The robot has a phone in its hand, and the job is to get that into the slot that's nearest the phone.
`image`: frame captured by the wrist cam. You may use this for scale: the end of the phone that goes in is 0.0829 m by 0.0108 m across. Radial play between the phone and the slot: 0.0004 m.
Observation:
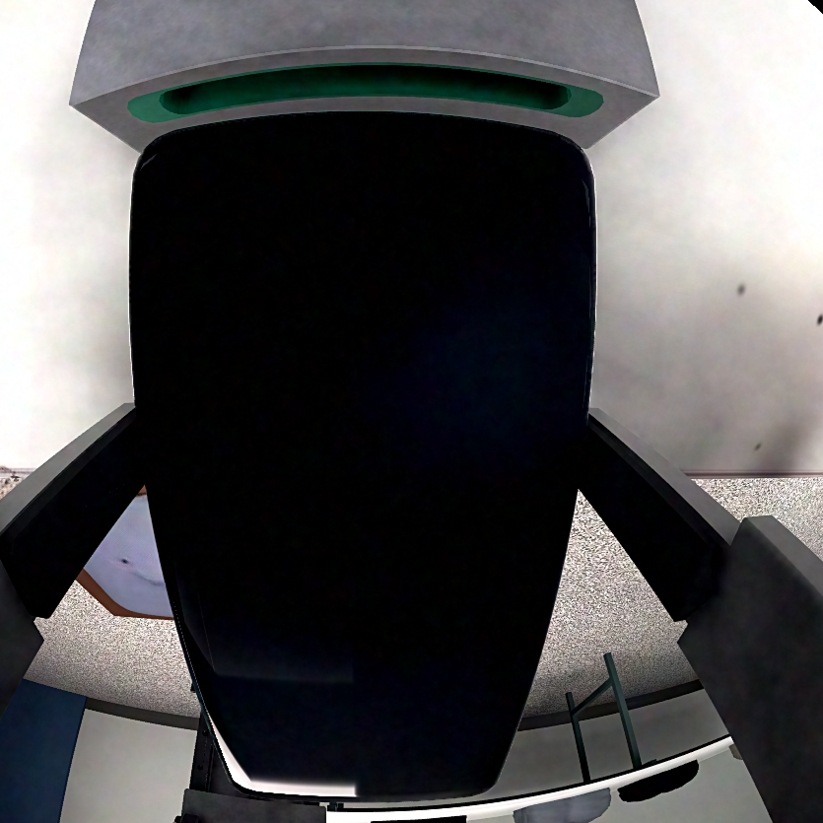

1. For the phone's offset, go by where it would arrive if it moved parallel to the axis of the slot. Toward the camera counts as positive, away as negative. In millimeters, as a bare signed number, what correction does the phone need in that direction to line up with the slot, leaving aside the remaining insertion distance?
-7.6

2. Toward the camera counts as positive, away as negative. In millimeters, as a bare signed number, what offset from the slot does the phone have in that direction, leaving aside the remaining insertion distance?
7.6

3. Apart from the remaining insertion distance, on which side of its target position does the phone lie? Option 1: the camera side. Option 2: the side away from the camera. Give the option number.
1
